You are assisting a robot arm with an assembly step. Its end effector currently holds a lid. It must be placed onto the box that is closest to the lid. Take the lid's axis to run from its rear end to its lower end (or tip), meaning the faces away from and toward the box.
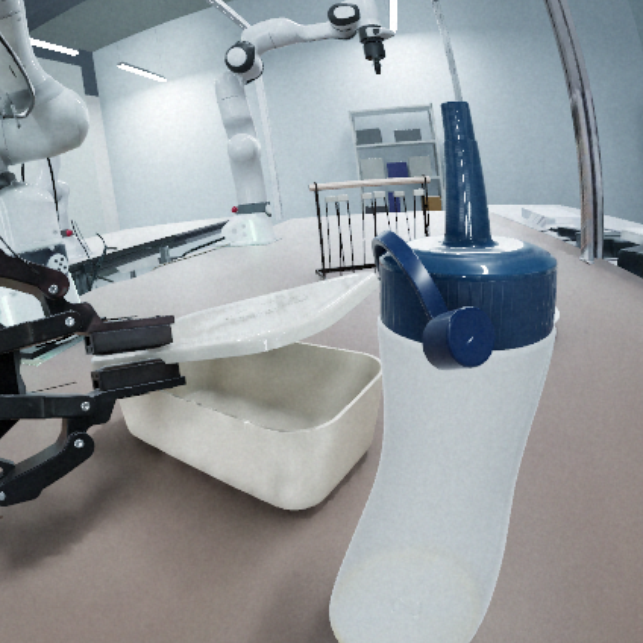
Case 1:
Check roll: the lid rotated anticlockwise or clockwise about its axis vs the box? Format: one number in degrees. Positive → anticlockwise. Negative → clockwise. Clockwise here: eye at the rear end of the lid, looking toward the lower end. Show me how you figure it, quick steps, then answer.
Across its lower end, its midline runs from (137, 344) to (360, 302)
Matched to the box, that would run from (141, 342) to (357, 305)
So it's rolled about 3° anticlockwise
=> 3
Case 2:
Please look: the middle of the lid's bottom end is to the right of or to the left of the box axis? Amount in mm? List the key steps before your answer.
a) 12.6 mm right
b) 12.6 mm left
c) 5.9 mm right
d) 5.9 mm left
Lower end at (222, 329), box at (235, 364)
Gap along the axis ≈ 29.2 mm
Pushed straight on, it lands at (227, 369)
Its miss has a component of 8.5 px to the left
Scale that way ≈ 1.45 px/mm
Offset = 8.5 / 1.45 = 5.9 mm
=> d
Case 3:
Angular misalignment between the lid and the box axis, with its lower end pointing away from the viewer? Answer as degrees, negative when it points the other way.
-8
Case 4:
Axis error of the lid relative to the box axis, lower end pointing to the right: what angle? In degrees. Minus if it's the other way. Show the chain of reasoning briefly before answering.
Lower end at (222, 329)
10 mm back along its center line: (217, 315)
If it were straight, that would be at (221, 314)
The difference has a component of 3.2 px to the left
At about 1.52 px/mm, that's 3.2 / 1.52 = 2.1 mm
Its rear end leans asin(2.1 / 10) = 12° that way, so its lower end points to the right
=> 12
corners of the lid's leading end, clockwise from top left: (77, 372), (187, 321), (393, 274), (305, 347)
